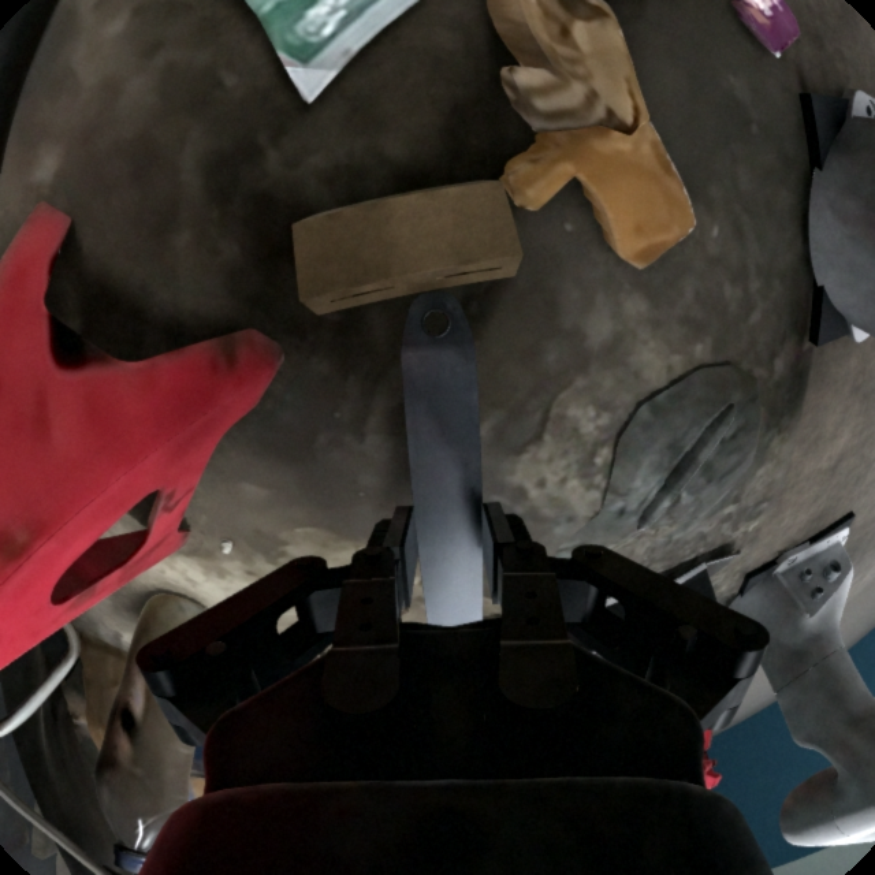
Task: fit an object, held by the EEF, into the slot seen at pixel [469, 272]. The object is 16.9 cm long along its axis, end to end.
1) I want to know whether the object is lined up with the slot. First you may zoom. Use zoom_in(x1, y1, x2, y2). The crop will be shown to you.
zoom_in(300, 240, 600, 540)
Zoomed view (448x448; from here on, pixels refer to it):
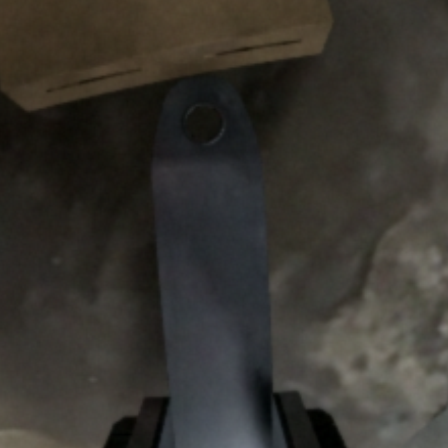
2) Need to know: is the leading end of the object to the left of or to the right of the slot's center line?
left
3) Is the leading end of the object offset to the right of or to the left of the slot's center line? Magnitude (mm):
13 mm left
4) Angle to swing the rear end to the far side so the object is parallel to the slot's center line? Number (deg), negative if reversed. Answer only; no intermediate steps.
-10
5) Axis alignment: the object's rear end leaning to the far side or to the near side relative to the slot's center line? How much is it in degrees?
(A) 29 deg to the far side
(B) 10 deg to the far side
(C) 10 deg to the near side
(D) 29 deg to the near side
B
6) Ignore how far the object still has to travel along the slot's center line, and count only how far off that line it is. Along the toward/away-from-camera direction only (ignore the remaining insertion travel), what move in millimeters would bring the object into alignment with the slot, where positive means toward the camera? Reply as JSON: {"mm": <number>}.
{"mm": 3}
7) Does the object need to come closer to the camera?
Yes.
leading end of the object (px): [200, 76]
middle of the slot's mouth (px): [253, 48]
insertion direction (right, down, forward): [-0.18, -0.98, -0.02]
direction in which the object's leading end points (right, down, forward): [-0.07, -0.98, -0.20]
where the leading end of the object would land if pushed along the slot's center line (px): [197, 63]
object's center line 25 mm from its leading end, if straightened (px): [220, 180]
